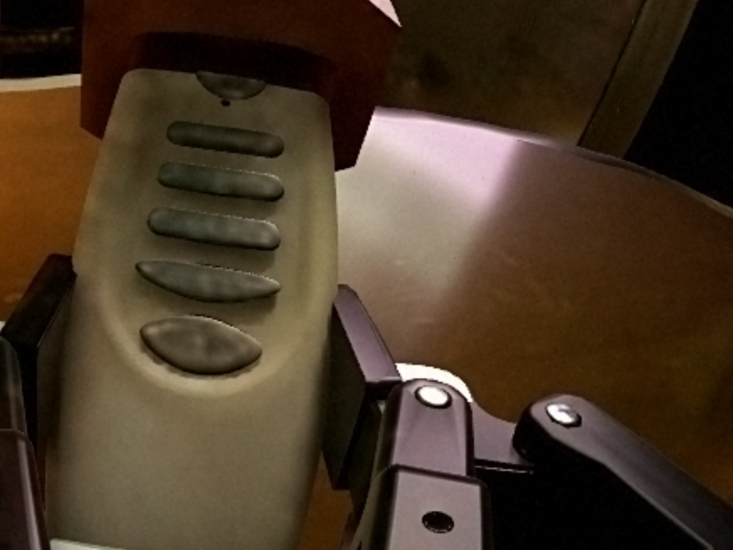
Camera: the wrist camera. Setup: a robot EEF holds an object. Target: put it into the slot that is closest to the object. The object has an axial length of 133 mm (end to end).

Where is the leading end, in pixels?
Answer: (223,102)
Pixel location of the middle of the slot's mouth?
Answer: (231,81)
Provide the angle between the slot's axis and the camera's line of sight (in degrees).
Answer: 33 degrees
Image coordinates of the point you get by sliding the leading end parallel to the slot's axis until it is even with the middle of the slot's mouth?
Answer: (224,87)
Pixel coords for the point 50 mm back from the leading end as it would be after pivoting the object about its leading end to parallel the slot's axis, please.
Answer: (210,264)
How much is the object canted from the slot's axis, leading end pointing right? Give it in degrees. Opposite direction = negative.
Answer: 1
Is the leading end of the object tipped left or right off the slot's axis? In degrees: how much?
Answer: right, 1 degree
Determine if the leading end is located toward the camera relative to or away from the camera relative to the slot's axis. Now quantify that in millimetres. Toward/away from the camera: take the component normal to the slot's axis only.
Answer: away, 2 mm
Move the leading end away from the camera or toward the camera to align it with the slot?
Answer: toward
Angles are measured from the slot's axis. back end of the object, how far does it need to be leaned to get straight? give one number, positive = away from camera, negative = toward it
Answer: -15°
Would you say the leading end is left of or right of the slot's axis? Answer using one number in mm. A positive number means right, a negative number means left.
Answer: -2
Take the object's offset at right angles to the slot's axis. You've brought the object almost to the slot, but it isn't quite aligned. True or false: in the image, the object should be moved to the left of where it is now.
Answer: False
